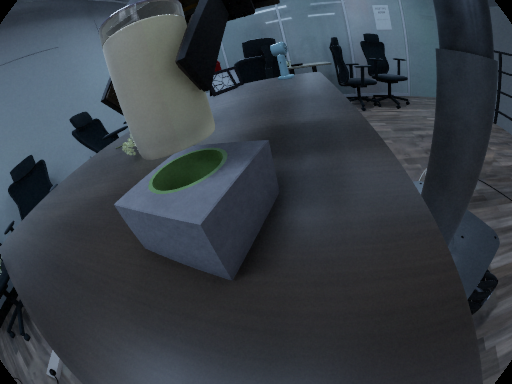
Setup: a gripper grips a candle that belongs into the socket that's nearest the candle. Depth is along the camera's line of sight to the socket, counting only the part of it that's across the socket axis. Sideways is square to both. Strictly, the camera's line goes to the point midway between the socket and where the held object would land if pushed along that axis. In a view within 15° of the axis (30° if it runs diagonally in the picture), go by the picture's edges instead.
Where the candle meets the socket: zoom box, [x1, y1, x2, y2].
[30, 0, 330, 300]
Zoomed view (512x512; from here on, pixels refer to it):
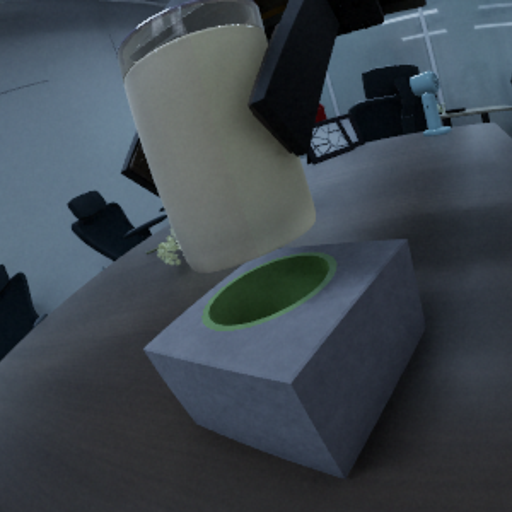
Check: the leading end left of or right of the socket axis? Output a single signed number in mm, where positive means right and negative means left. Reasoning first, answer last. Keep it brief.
Leading end at (253, 241), socket at (267, 286)
Gap along the axis ≈ 19.0 mm
Pushed straight in, it lands at (271, 285)
Its miss has a component of 4.4 px right
Scale that way ≈ 2.55 px/mm
Offset = 4.4 / 2.55 = 1.7 mm
=> 1.7
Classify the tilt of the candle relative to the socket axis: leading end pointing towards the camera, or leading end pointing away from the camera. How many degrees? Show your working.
If it were straight, the candle would be seen about 76° from end-on
It's seen about 77° from end-on
Its rear end leans 77 - 76 = 1° away from the camera, so its leading end points towards the camera
=> 1° towards
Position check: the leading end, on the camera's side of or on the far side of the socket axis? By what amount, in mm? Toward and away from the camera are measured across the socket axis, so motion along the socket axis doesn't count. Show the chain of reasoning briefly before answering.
Leading end at (253, 241), socket at (267, 286)
Gap along the axis ≈ 19.0 mm
Pushed straight in, it lands at (271, 285)
Its miss has a component of 1.6 px towards the camera
Scale that way ≈ 0.92 px/mm
Offset = 1.6 / 0.92 = 1.7 mm
=> 1.7 mm to the camera's side
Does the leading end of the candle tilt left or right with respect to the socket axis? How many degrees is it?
1° left
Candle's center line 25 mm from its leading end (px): (230, 178)
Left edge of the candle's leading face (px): (193, 268)
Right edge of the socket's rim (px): (326, 260)
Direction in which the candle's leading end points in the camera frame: [0.22, 0.81, 0.54]
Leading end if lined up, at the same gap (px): (248, 242)
